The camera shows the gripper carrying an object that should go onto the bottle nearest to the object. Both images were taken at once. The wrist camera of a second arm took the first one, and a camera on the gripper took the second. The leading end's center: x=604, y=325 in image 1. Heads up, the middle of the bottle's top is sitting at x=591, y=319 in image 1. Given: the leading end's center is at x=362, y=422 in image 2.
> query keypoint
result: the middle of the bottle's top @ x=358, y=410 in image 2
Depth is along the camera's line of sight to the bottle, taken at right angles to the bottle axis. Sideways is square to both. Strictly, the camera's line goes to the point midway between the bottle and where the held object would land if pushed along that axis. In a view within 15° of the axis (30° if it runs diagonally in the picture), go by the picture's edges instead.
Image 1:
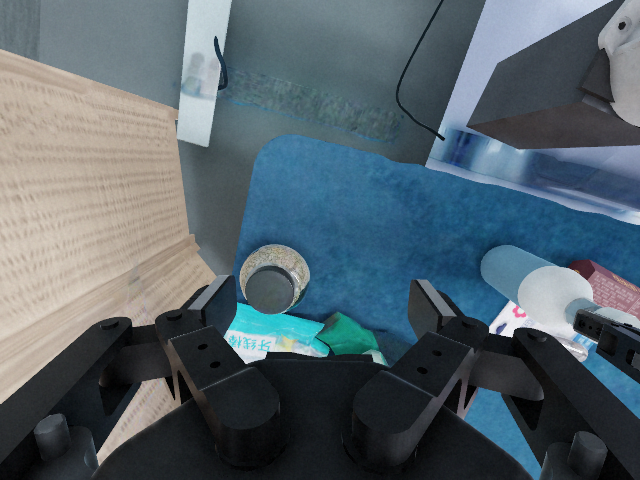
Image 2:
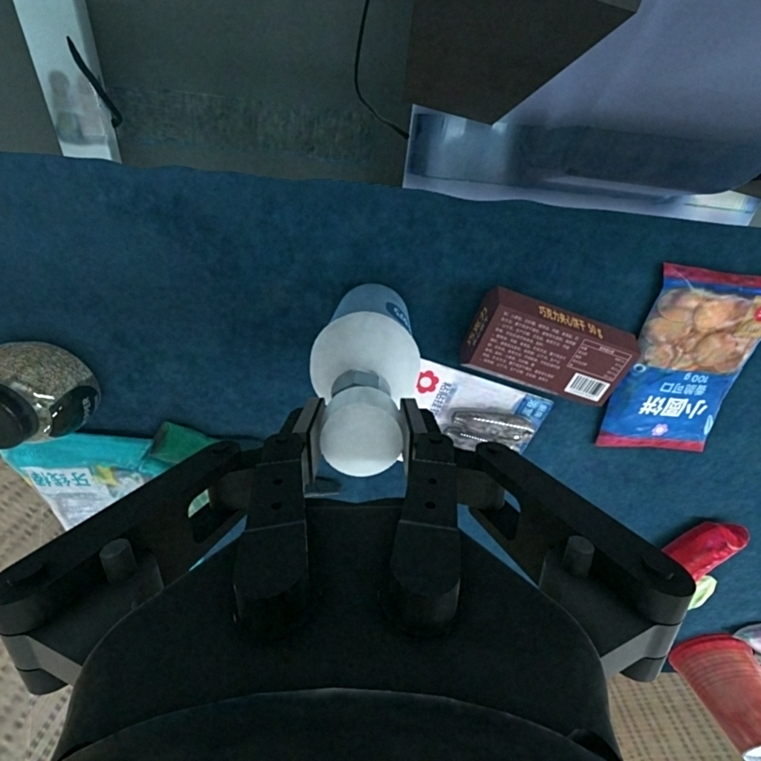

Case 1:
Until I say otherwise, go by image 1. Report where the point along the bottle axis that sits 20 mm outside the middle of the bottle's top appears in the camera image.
x=610, y=331
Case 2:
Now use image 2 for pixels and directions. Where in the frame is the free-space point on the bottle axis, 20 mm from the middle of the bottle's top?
x=355, y=435
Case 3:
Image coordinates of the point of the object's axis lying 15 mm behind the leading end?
x=361, y=439
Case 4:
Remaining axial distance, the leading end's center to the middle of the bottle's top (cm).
1.0 cm
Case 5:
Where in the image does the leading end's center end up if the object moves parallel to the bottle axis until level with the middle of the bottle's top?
x=363, y=410
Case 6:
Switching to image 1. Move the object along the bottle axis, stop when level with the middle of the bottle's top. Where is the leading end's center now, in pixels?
x=594, y=319
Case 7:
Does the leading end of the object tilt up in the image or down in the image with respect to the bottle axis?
down
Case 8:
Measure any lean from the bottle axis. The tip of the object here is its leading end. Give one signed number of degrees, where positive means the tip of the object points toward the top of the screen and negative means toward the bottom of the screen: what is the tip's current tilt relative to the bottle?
-8
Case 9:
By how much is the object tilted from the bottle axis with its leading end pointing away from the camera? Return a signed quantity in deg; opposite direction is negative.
-1
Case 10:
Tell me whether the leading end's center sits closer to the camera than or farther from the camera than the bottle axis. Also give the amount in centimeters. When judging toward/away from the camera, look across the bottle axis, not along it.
farther, 0.2 cm
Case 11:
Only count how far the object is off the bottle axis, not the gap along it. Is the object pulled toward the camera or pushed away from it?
pushed
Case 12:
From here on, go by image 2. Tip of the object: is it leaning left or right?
Left.
